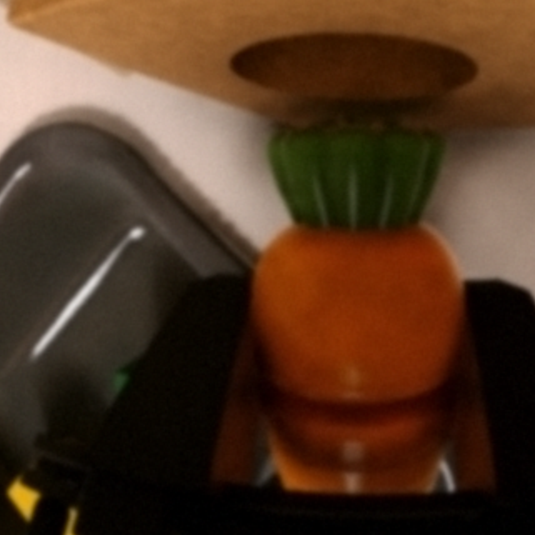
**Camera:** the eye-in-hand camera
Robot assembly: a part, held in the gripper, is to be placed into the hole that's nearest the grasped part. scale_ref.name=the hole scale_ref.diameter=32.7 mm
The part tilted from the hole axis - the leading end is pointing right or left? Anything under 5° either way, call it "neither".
neither
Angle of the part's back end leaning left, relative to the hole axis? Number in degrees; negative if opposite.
-2
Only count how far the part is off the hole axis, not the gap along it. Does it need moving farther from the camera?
No.
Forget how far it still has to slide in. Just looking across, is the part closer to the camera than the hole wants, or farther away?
farther away
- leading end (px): (356, 116)
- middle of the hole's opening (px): (353, 74)
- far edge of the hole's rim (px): (353, 99)
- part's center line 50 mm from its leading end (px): (358, 385)
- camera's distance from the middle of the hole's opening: 6.3 cm
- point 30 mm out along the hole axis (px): (347, 303)
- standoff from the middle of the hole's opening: 2.0 mm
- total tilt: 5°
